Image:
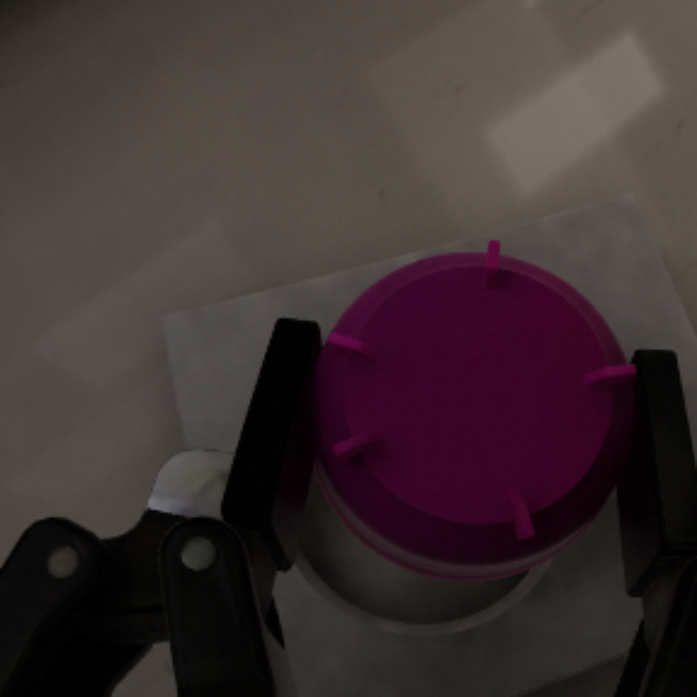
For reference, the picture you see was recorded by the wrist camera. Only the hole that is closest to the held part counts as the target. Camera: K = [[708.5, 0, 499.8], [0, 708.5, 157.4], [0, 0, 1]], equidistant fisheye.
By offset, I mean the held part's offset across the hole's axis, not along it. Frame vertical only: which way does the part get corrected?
Toward the bottom
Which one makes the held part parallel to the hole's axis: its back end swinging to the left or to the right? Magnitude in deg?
1 deg right
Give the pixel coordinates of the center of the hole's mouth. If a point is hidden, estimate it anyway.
x=421, y=493
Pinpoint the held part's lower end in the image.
x=467, y=424
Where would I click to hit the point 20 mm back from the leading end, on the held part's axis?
x=474, y=404
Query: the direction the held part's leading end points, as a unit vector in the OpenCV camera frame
[-0.10, 0.51, 0.86]
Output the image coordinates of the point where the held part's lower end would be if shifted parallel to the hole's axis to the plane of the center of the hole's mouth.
x=459, y=438
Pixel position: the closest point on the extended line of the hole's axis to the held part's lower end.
x=422, y=488
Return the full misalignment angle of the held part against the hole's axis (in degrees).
2
